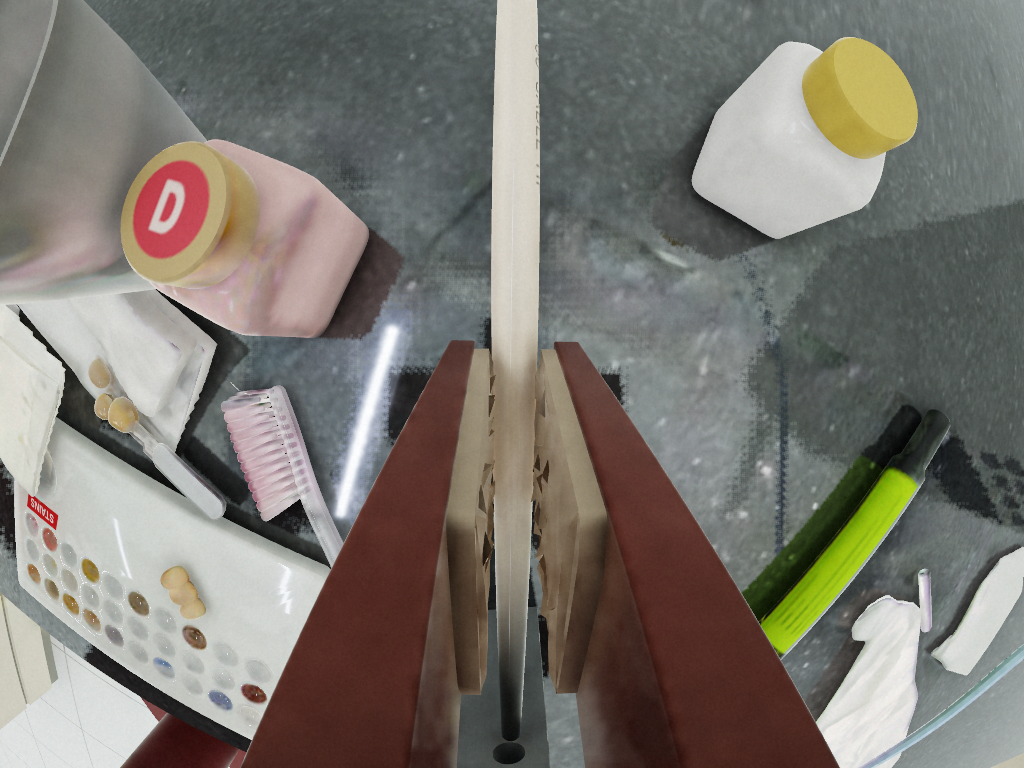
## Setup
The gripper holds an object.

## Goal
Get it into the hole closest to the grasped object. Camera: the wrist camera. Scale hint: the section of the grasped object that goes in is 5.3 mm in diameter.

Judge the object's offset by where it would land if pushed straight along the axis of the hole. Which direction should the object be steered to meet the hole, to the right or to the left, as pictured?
It should be steered to the left.
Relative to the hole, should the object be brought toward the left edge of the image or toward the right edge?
It should be brought toward the left edge.
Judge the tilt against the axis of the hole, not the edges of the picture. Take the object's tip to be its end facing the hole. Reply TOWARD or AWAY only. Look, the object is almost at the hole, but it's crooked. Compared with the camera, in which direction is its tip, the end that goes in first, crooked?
AWAY
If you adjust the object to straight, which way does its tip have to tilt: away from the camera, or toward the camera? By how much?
Toward the camera, 9 degrees
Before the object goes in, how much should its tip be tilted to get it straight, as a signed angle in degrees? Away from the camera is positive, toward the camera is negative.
-9°
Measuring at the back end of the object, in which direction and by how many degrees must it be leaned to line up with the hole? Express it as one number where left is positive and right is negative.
+4°
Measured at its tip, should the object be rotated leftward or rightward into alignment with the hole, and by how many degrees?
Rightward, 4°
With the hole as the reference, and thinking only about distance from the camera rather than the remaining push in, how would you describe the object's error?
Further from the camera than the target
